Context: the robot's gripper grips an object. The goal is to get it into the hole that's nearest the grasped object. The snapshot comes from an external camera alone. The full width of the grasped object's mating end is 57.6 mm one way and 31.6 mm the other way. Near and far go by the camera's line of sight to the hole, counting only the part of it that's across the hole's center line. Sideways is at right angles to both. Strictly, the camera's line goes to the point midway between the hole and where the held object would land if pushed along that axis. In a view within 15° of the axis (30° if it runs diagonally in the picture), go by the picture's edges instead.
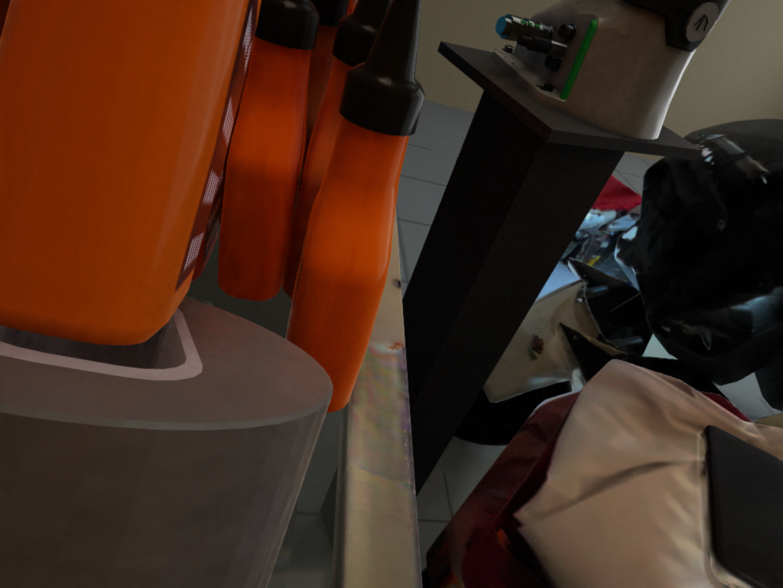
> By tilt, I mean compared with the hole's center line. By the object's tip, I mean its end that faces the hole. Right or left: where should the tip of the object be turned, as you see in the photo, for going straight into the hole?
left
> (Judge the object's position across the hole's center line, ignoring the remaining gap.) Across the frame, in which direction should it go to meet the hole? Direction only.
right
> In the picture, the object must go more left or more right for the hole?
More right
